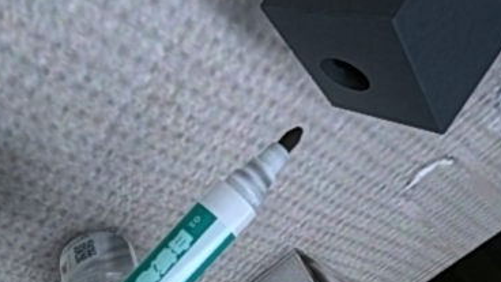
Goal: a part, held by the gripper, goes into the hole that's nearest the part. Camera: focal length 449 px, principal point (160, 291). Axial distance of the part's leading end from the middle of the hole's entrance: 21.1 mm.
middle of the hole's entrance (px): (344, 74)
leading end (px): (301, 128)
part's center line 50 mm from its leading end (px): (183, 254)
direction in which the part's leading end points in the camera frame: [0.68, -0.73, -0.11]
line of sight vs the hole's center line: 69°
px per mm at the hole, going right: 3.4
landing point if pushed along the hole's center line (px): (343, 60)
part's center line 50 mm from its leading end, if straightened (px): (211, 274)
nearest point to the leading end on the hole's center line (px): (304, 138)
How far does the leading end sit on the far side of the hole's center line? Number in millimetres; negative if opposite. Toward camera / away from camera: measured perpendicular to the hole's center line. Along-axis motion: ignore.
-8.5
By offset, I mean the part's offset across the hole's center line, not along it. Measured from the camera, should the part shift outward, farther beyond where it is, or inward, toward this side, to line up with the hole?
Outward
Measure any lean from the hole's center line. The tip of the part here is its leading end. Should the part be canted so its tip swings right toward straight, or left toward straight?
Left
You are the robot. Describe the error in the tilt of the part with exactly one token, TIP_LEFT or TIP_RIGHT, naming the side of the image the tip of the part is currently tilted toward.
TIP_RIGHT
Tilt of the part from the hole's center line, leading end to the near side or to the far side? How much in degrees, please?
far side, 6°
